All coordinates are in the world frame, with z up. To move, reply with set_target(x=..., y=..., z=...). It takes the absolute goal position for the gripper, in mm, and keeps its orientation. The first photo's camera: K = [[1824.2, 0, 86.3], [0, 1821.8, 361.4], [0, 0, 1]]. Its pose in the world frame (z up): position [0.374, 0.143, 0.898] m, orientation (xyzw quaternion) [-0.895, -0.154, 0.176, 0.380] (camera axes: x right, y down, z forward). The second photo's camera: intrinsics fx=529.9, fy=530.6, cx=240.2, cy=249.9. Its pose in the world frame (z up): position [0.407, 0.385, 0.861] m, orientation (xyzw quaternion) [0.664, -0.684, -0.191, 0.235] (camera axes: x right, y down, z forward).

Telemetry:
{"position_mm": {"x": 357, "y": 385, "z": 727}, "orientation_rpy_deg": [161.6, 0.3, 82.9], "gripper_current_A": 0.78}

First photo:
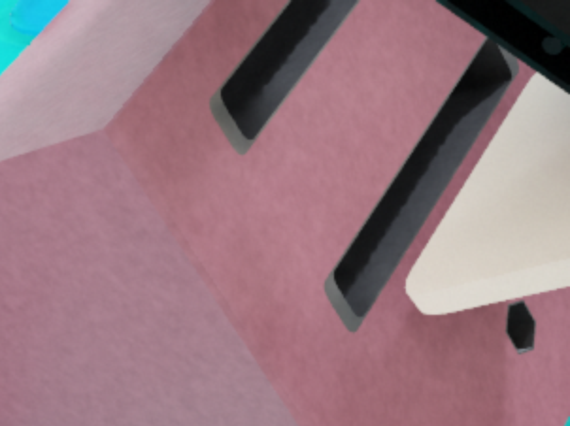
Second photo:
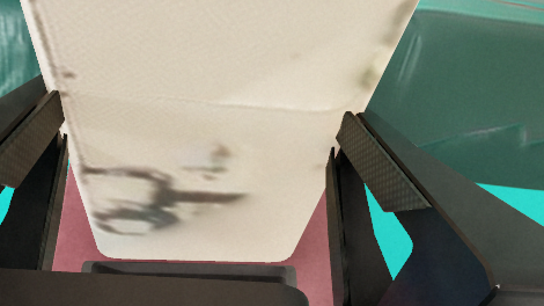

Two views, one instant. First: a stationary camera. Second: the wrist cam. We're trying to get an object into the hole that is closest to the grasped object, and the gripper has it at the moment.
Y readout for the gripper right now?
385 mm
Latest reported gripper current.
0.78 A
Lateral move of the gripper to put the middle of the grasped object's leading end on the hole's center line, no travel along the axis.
set_target(x=355, y=387, z=731)
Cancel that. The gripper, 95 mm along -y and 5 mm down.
set_target(x=357, y=290, z=722)
